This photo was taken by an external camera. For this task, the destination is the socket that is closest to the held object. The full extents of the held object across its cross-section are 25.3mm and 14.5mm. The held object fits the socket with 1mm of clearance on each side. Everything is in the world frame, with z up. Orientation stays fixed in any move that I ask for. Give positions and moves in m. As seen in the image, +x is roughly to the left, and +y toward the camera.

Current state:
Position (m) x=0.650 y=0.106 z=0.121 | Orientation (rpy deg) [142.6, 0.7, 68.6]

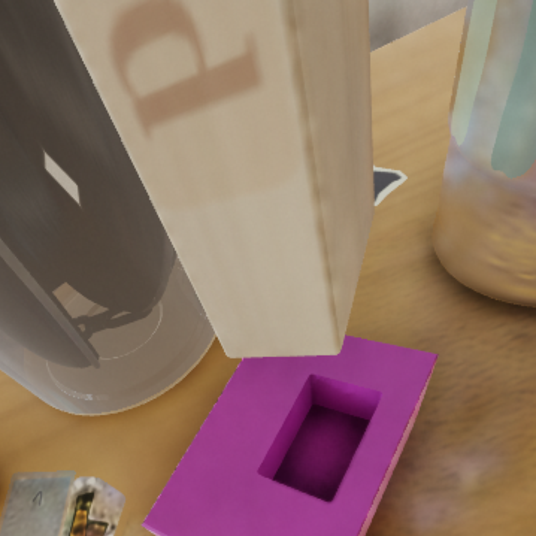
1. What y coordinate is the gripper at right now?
0.106
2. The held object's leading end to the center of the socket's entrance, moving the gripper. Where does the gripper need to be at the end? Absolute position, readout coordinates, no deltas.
x=0.649 y=0.108 z=0.086
